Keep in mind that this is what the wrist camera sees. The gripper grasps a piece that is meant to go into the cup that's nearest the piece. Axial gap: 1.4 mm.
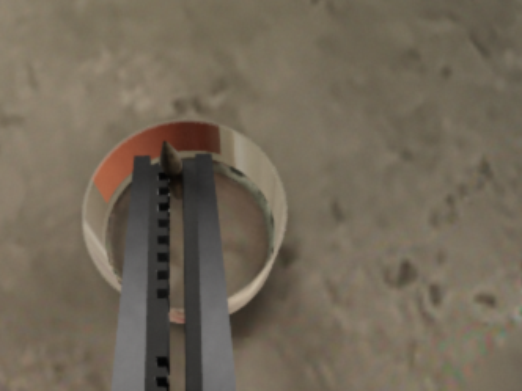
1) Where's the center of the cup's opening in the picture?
(183,210)
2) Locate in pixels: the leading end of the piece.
(180,192)
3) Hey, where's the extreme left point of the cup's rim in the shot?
(86,234)
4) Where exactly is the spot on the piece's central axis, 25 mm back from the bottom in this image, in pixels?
(176,179)
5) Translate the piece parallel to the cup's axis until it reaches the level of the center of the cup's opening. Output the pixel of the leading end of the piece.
(180,194)
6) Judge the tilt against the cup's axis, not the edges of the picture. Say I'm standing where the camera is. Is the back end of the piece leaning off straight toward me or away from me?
Toward
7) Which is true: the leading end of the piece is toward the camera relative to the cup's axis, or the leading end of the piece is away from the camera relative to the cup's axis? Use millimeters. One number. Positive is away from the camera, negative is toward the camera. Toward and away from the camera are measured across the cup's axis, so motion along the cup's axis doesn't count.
4.9
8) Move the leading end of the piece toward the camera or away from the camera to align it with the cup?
Toward
